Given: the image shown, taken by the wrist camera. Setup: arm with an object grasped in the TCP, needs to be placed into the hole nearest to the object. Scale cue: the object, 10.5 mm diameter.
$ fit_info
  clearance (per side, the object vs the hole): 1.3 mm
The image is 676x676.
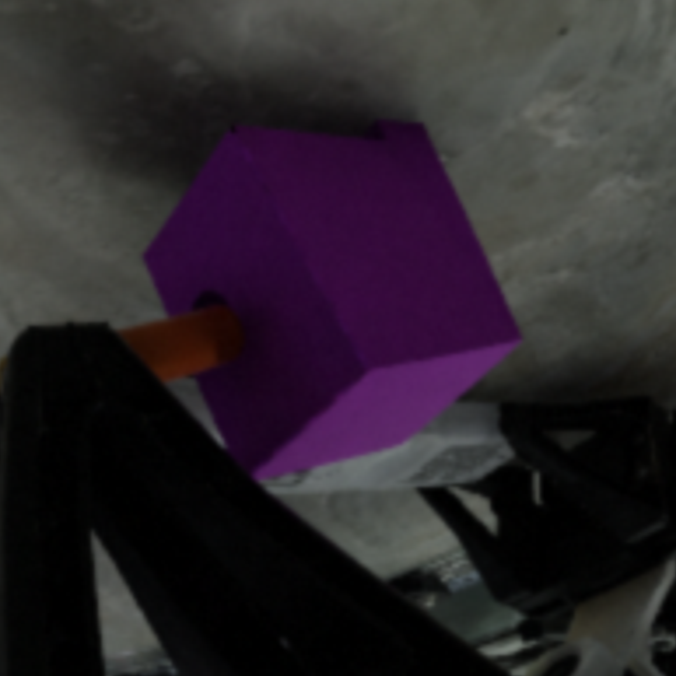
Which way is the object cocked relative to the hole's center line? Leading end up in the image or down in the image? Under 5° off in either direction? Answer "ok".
up

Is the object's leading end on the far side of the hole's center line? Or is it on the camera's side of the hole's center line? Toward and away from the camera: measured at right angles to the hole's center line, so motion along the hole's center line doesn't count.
camera's side

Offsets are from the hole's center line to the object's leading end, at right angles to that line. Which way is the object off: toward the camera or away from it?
Toward the camera, 7.0 mm.

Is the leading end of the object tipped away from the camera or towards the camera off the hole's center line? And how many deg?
away, 4°

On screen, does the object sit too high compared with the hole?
No

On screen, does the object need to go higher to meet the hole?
Yes
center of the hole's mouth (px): [210, 325]
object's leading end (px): [226, 332]
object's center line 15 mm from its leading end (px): [160, 351]
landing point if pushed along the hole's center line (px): [235, 331]
